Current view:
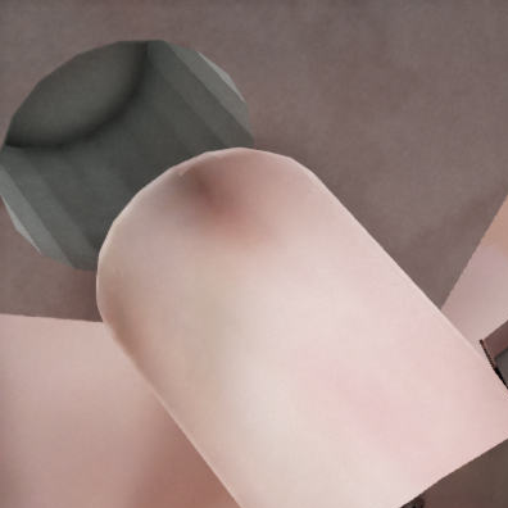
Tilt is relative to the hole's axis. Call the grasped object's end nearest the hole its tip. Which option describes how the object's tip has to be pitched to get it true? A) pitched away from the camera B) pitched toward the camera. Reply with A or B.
A

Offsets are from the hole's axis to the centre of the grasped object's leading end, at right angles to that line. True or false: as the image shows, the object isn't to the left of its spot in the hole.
True

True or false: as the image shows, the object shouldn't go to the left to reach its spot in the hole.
False

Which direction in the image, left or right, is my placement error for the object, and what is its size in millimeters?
Right, 1 mm

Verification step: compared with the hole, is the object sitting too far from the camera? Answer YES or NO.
YES

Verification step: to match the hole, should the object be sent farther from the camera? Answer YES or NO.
NO

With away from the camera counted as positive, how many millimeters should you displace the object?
-6 mm
